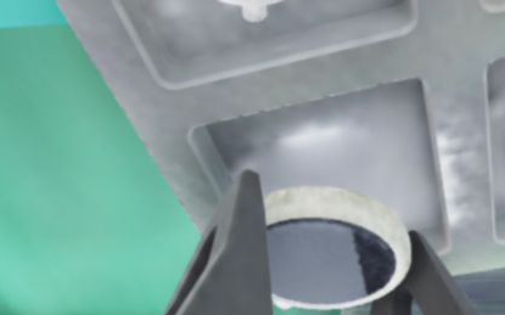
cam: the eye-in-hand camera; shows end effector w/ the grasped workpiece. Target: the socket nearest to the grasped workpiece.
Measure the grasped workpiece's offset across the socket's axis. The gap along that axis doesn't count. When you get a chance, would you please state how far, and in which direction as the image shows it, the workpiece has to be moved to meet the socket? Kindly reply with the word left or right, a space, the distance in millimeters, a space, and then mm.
right 3.6 mm
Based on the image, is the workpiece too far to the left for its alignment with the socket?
Yes
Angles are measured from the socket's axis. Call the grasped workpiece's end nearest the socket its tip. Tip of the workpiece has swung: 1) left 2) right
2
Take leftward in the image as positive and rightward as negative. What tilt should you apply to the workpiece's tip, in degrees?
3°
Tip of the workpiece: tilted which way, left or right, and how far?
3° to the right
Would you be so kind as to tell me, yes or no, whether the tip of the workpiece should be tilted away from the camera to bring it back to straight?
Yes
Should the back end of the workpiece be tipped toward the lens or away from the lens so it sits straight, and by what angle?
Toward the lens, 7°
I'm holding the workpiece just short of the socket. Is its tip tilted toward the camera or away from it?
Toward the camera.
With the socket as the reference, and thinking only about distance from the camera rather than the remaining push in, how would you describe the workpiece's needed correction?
Further from the camera
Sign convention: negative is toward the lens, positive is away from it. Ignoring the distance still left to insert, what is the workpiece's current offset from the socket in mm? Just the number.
-5.3
